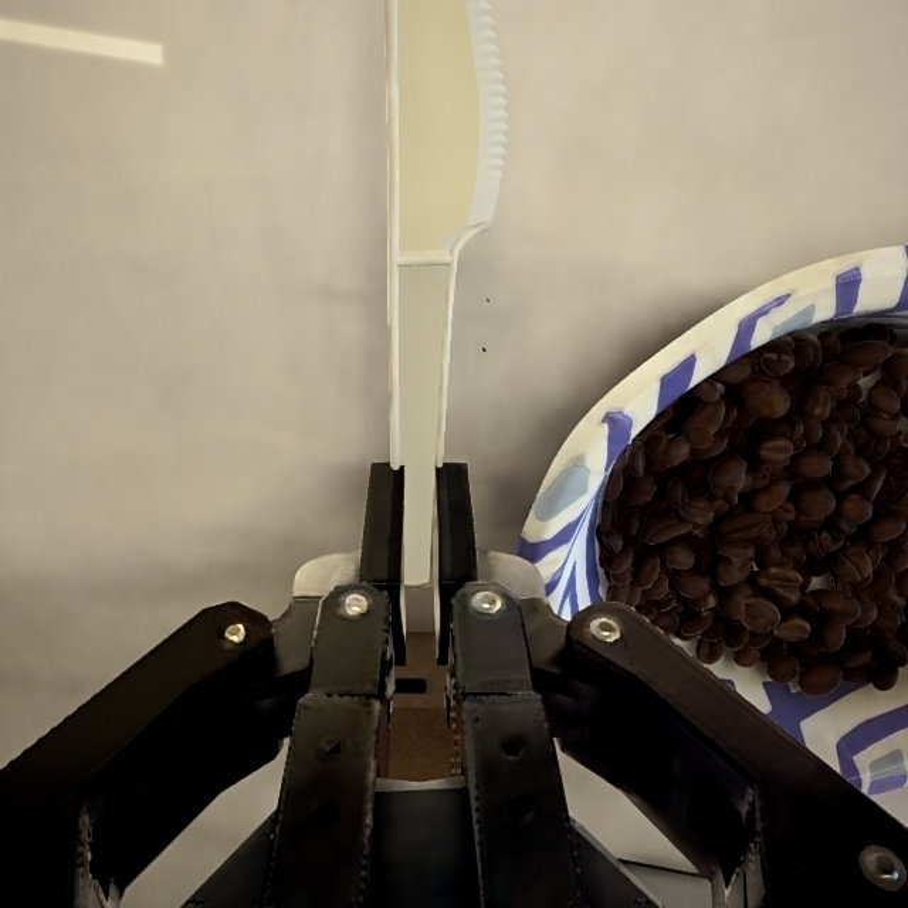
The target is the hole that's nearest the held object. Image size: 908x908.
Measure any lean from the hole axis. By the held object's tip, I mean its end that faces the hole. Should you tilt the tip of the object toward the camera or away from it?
toward

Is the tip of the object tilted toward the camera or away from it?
away

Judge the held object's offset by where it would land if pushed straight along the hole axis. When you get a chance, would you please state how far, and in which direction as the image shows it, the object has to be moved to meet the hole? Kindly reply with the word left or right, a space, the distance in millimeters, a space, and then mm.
left 2 mm

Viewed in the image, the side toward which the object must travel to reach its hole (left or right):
Left

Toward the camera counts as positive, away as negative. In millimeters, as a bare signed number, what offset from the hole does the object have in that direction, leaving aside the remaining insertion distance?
4

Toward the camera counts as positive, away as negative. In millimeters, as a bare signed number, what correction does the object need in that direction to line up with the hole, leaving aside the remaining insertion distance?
-4

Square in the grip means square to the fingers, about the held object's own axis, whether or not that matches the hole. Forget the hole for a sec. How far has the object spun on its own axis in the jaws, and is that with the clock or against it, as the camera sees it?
5 degrees against the clock

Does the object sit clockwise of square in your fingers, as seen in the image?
No

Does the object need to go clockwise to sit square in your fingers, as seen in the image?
Yes

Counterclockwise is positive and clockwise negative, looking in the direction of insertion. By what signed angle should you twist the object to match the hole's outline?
-4°

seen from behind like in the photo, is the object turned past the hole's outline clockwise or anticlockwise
anticlockwise

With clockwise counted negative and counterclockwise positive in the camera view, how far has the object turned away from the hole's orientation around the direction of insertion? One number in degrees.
+4°
